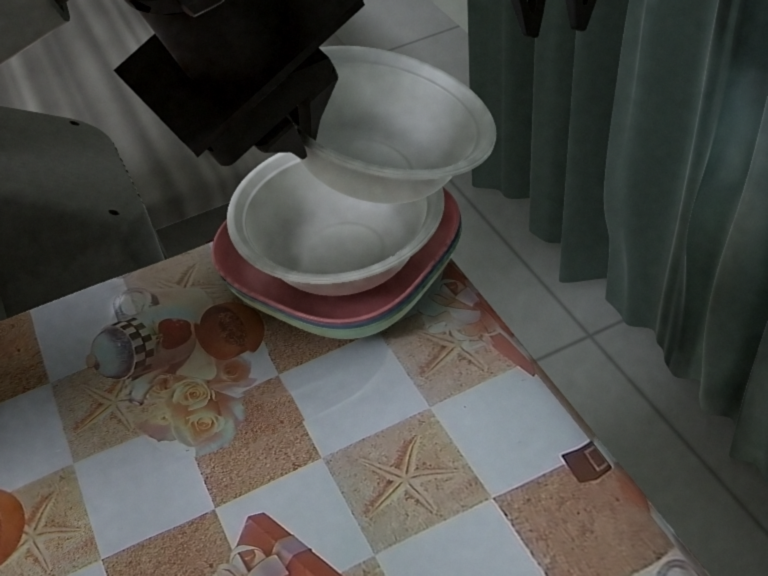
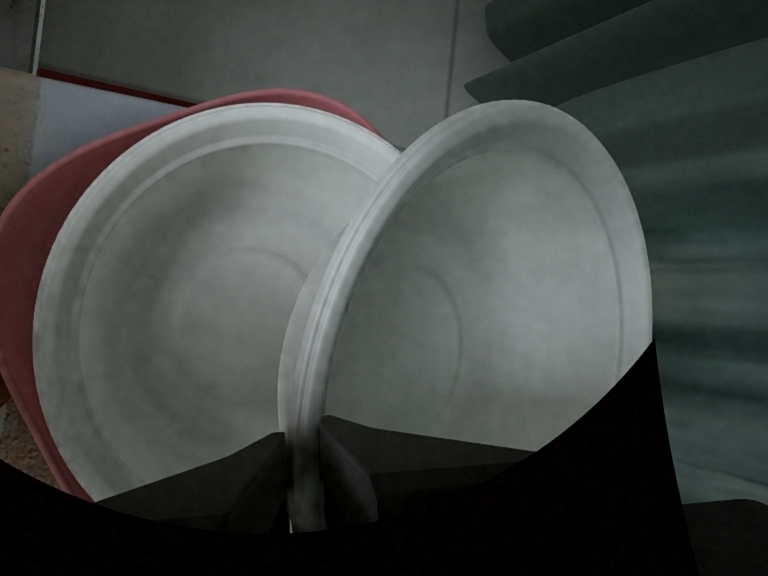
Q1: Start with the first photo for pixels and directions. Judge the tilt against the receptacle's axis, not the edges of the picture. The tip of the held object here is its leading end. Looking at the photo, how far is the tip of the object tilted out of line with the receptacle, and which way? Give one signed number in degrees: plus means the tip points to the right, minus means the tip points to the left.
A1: -18.4°

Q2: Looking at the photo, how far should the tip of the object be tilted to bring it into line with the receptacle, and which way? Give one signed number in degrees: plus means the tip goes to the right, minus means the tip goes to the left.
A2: 18.4°

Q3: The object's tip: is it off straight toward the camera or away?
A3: Toward, by 2.1°.

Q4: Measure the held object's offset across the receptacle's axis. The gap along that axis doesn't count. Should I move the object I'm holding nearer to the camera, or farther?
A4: I should move it nearer.

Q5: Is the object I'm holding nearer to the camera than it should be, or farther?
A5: It's farther than it should be.

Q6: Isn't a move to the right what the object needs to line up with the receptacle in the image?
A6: No
